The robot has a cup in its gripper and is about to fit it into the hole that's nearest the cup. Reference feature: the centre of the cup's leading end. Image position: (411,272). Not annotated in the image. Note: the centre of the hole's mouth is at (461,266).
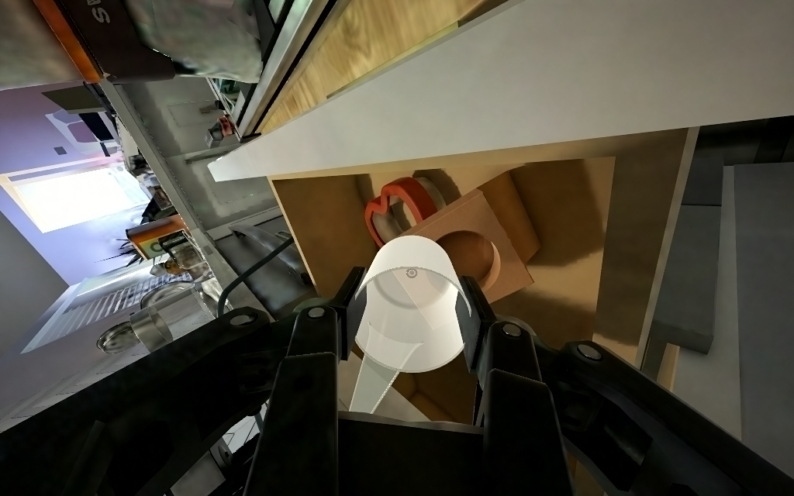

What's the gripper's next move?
Tilt the cup's back end 3 degrees to the left, pivoting on its leading end. Move the cup 29.9 mm to the right and 7.6 mm away from the viewer. Then slide it straight in.
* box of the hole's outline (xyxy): [424, 230, 500, 299]
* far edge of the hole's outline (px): (463,298)
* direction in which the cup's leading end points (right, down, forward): [0.07, -0.31, 0.95]
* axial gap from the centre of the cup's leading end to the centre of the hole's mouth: 23.9 mm
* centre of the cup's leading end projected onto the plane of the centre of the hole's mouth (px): (414,257)
